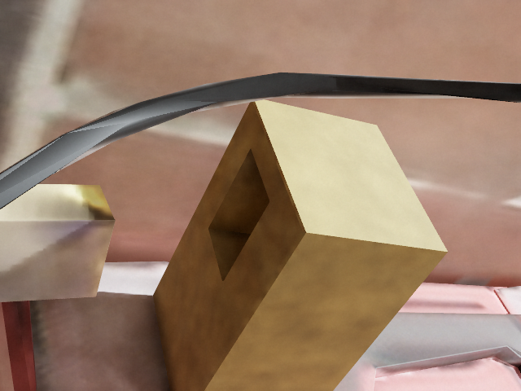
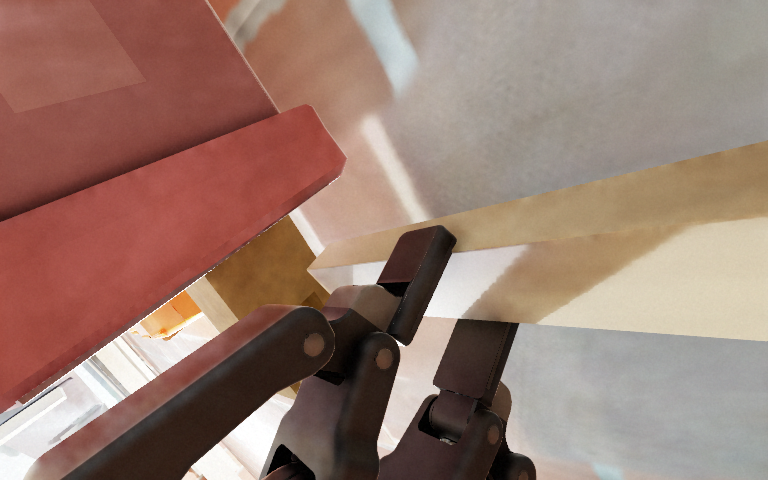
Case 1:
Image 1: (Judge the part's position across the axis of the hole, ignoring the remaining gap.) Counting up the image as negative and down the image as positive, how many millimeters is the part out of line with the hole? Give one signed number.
+14 mm
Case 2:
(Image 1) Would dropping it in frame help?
No
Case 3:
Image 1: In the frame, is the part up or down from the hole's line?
It's down from the line in the frame.
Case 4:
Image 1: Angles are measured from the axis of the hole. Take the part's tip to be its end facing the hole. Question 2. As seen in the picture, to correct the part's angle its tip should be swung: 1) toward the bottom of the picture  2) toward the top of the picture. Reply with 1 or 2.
1
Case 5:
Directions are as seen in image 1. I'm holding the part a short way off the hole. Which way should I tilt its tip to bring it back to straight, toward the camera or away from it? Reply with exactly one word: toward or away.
toward
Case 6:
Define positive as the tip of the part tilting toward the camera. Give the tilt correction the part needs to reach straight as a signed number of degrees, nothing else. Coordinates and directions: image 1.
3
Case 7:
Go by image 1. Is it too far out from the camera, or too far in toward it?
Too far out from the camera, 28 mm.
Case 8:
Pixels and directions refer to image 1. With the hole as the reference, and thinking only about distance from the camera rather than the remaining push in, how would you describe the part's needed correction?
Closer to the camera
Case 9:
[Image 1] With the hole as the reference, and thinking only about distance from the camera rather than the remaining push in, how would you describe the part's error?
Further from the camera than the target
